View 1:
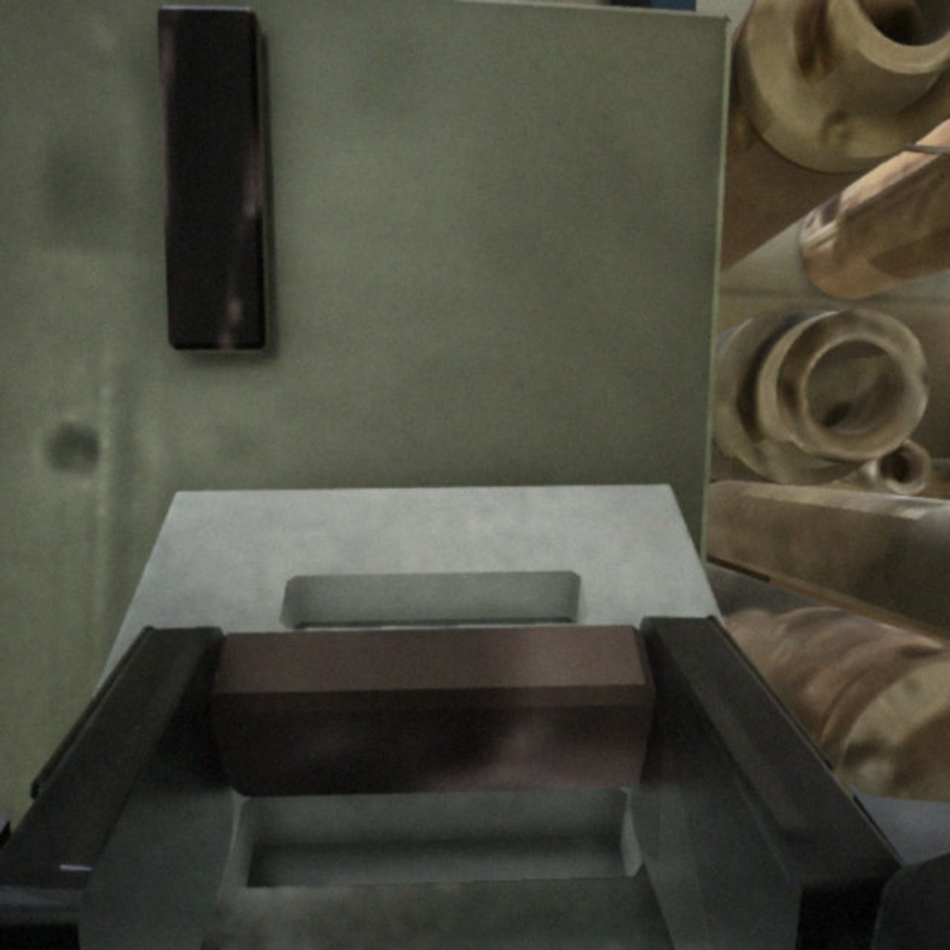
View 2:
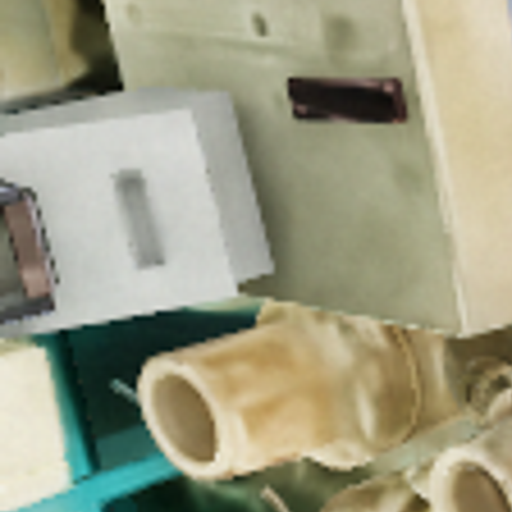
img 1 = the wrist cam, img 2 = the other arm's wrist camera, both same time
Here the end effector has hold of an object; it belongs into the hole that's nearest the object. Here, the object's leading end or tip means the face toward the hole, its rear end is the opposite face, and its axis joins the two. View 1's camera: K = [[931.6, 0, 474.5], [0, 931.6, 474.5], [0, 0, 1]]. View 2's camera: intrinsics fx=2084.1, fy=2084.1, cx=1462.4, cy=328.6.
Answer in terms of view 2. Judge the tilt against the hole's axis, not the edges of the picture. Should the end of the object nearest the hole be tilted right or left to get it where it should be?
left
